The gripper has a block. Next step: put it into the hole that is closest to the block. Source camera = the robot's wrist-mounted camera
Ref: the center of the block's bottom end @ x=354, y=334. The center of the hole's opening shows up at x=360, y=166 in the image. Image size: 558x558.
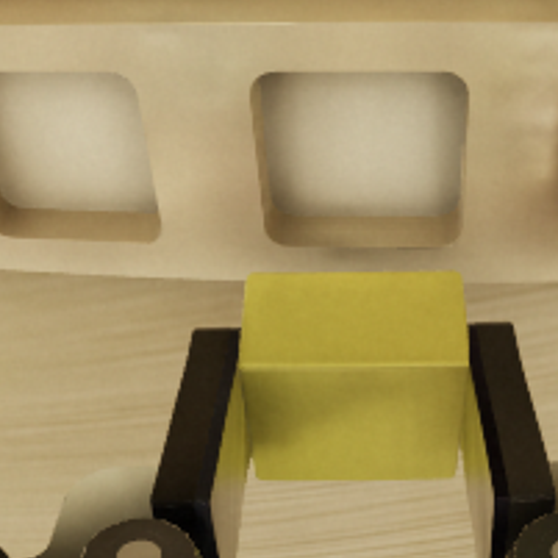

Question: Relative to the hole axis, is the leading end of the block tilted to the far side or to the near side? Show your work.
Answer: If it were straight, the block would be seen about 48° from end-on
It's seen about 52° from end-on
Its back end leans 52 - 48 = 4° to the far side, so its leading end points to the near side
Answer: Near side

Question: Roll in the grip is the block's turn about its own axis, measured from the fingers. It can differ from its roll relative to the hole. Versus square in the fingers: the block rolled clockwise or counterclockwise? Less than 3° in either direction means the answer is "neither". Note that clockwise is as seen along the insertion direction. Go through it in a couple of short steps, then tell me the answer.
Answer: Across its leading end, its midline runs from x=254, y=335 to x=455, y=332
Square in the fingers, that would run from x=254, y=336 to x=455, y=331
So it's rolled about 1° clockwise
Answer: neither

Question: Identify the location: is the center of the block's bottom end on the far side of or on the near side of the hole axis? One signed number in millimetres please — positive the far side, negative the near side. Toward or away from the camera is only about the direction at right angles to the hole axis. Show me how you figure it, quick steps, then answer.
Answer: Leading end at x=354, y=334, hole at x=360, y=166
Gap along the axis ≈ 23.2 mm
Pushed straight in, it lands at x=361, y=232
Its miss has a component of 66.3 px to the far side
Scale that way ≈ 4.58 px/mm
Offset = 66.3 / 4.58 = 14.5 mm
Answer: 14.5

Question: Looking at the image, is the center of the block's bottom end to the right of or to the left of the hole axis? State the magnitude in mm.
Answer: 0.8 mm right

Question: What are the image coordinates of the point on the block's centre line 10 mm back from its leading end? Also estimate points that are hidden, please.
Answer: x=355, y=387

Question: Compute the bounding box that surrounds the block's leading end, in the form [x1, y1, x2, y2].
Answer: [245, 266, 462, 391]

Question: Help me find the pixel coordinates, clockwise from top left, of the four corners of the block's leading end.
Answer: x=245, y=269, x=462, y=266, x=449, y=389, x=261, y=391

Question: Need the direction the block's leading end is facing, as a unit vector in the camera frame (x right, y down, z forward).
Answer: [0.01, -0.59, 0.81]
